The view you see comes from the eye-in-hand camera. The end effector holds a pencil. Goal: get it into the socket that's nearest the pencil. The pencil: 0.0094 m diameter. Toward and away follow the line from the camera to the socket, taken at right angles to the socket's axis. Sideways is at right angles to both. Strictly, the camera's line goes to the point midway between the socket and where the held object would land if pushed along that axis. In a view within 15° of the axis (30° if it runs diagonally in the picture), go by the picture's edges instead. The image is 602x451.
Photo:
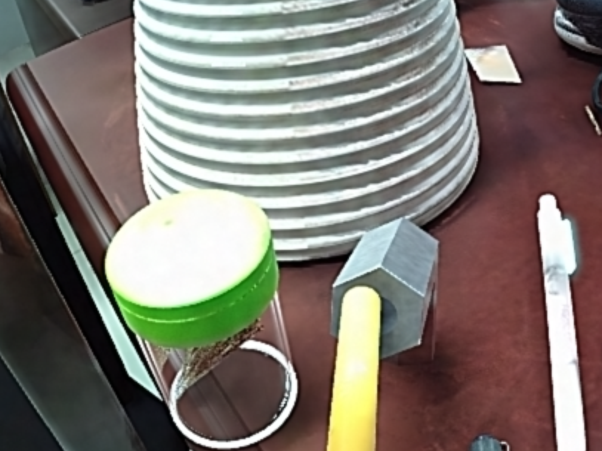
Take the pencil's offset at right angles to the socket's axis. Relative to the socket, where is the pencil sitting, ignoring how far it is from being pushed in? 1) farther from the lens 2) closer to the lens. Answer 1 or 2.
2
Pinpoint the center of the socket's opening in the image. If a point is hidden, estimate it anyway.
[376, 315]
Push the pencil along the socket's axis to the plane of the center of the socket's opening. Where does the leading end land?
[363, 298]
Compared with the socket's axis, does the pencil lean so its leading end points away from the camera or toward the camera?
Toward
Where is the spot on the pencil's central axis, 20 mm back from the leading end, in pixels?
[358, 349]
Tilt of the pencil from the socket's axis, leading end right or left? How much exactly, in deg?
10.6° left
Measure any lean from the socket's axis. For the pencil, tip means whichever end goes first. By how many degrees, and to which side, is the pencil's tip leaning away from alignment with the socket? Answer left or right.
10.6 degrees, left
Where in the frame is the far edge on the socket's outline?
[368, 333]
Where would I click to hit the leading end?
[361, 302]
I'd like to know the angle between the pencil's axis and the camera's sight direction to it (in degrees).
33.0
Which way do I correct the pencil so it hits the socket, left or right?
right
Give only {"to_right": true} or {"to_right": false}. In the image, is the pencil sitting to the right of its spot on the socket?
{"to_right": false}
